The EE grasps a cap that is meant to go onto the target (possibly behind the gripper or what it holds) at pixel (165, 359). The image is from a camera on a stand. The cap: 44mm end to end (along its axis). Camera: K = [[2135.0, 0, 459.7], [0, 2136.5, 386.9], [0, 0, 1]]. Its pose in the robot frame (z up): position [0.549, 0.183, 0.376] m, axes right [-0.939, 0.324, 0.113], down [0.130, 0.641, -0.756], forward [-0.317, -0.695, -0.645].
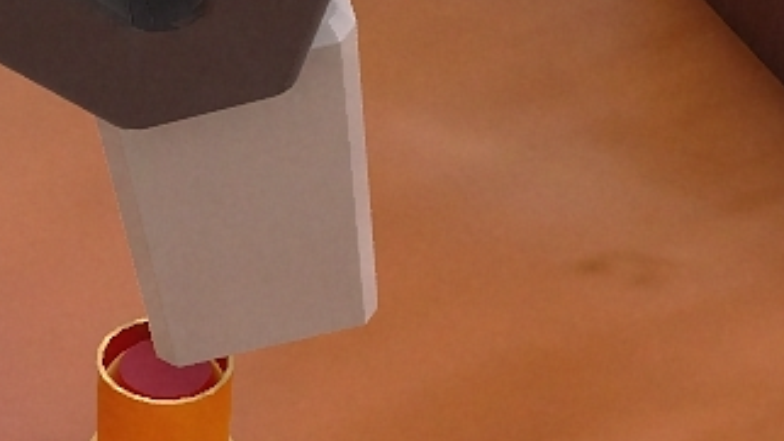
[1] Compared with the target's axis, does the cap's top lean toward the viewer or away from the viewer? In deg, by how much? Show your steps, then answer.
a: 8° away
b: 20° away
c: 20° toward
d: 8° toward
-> If it were straight, the cap would be seen about 53° from end-on
It's seen about 33° from end-on
Its top leans 53 - 33 = 20° toward the viewer, so its leading end points away from the viewer
Answer: c
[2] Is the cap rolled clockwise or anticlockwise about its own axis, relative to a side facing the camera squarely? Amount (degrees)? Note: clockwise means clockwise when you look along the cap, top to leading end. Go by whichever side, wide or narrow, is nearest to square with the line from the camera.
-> anticlockwise, 4°
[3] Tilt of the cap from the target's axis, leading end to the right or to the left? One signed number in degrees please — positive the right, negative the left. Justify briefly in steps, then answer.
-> Leading end at (248, 253)
20 mm back along its center line: (227, 130)
If it were straight, that would be at (259, 77)
The difference has a component of 29.9 px to the left
At about 11.24 px/mm, that's 29.9 / 11.24 = 2.7 mm
Its top leans asin(2.7 / 20) = 8° that way, so its leading end points to the right
Answer: 8
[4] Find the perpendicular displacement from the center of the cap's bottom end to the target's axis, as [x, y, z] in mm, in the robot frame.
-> [8.7, 3.6, 0.0]
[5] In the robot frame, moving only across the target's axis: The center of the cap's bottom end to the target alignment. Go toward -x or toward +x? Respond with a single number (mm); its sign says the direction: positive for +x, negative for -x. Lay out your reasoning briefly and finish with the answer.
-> Move to the right ≈ -7.5 mm, along [-0.96, 0.27, 0.00]
Move away from the viewer ≈ -5.8 mm, along [-0.27, -0.96, 0.00]
x: -7.5 × -0.96 + -5.8 × -0.27 = 8.8 mm
Answer: 8.8
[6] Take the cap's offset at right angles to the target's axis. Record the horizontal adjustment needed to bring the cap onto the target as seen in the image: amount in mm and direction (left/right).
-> 7.5 mm left
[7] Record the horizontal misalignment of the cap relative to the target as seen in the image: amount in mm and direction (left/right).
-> 7.5 mm right
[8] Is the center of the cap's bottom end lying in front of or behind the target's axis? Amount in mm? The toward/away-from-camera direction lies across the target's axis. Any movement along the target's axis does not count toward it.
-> behind, 5.8 mm
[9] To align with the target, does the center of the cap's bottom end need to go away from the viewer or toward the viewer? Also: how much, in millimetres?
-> toward, 5.8 mm
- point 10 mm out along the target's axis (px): (168, 277)
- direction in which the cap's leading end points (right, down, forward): [0.01, 0.49, 0.87]
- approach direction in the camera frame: [-0.11, 0.76, 0.64]
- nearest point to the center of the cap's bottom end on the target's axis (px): (168, 286)
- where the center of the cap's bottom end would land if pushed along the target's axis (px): (244, 325)
